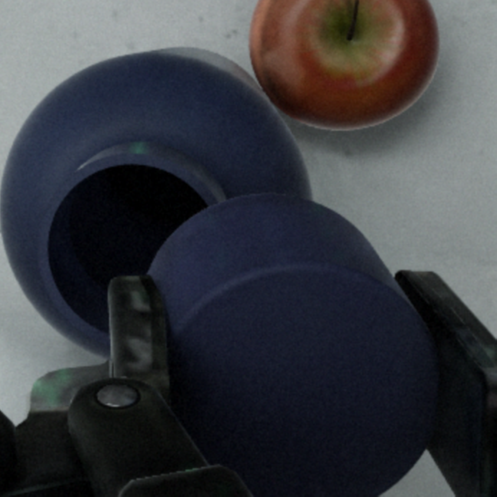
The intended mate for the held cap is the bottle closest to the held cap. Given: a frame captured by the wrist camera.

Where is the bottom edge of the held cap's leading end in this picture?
(258, 416)

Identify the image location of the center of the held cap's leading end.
(263, 306)

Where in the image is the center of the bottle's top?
(133, 251)

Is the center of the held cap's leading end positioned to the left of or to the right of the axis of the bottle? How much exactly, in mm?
right, 23 mm

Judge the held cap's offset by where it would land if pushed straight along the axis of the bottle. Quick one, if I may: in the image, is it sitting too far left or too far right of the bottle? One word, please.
right

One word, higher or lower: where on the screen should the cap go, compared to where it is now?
higher

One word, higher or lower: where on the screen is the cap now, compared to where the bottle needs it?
lower

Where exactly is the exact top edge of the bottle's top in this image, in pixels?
(133, 152)

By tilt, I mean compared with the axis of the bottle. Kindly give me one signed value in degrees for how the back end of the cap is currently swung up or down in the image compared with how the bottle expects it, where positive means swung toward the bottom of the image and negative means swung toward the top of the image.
+13°

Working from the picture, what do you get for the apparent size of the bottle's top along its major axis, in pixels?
201 px

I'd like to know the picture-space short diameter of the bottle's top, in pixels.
191 px

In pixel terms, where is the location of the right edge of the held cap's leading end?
(387, 304)

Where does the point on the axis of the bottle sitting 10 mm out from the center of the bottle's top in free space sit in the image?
(128, 263)

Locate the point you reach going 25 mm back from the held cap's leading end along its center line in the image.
(294, 388)

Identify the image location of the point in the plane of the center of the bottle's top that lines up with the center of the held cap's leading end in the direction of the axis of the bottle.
(261, 294)

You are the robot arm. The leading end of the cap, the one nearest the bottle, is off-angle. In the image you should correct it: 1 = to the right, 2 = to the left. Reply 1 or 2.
1

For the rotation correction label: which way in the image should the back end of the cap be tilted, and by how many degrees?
Left, 8°
